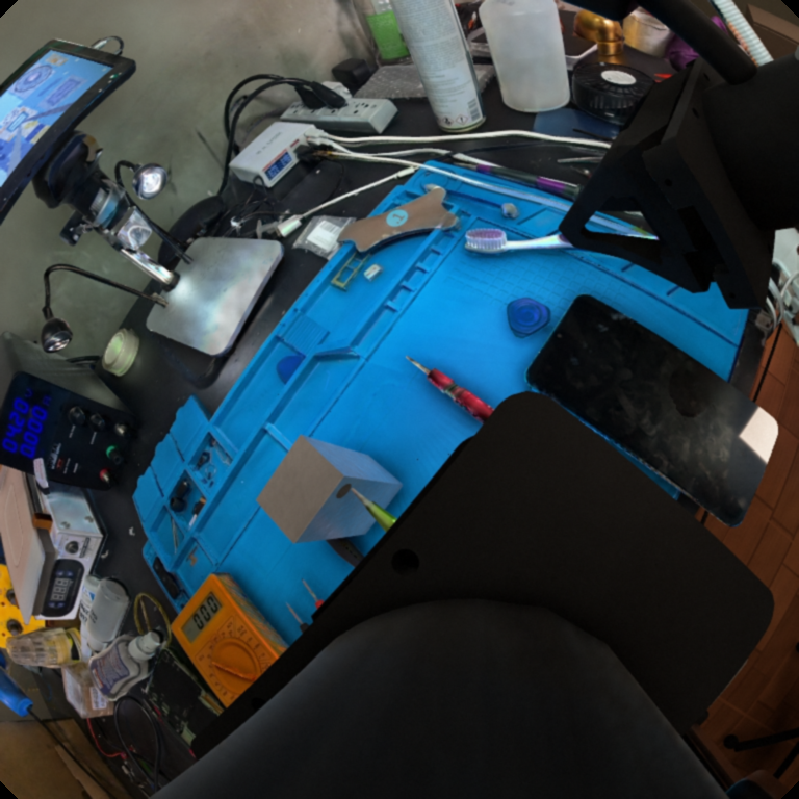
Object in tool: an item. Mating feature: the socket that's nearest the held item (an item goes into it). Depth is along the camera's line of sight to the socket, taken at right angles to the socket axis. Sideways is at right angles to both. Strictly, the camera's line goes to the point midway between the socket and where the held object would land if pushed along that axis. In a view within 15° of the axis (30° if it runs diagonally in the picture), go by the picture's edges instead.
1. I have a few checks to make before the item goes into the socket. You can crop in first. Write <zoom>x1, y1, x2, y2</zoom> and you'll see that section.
<zoom>300, 450, 410, 560</zoom>
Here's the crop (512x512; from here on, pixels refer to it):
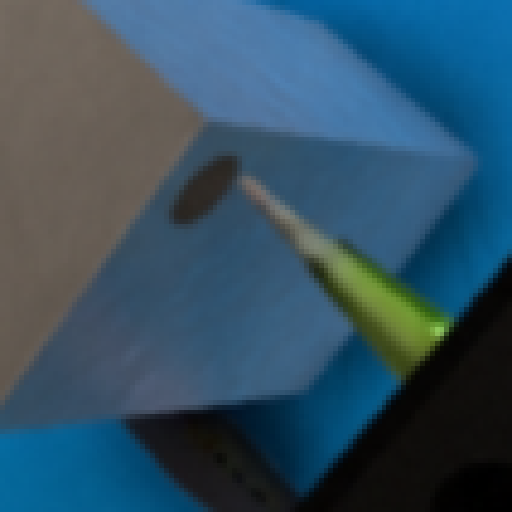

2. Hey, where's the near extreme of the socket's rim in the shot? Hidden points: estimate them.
(191, 178)

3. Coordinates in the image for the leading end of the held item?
(241, 179)

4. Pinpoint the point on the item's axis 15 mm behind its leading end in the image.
(354, 285)

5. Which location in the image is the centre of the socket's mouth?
(205, 190)

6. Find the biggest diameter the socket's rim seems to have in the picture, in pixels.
92

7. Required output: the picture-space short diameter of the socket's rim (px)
37

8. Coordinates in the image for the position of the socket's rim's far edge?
(218, 203)

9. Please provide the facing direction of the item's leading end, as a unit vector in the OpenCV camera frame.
[-0.72, -0.55, 0.42]

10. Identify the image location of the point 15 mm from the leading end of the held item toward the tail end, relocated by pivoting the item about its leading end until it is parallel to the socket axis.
(356, 283)

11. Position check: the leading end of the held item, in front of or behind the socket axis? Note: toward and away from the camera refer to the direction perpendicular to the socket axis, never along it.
In front

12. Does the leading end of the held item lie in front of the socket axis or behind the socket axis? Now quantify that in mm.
2.6 mm in front

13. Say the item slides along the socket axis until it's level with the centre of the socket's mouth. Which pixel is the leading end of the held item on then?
(220, 159)

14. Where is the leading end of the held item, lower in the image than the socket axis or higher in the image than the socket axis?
Higher

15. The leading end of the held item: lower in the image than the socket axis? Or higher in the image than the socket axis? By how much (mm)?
3.2 mm higher

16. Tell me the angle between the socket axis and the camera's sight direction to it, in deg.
67
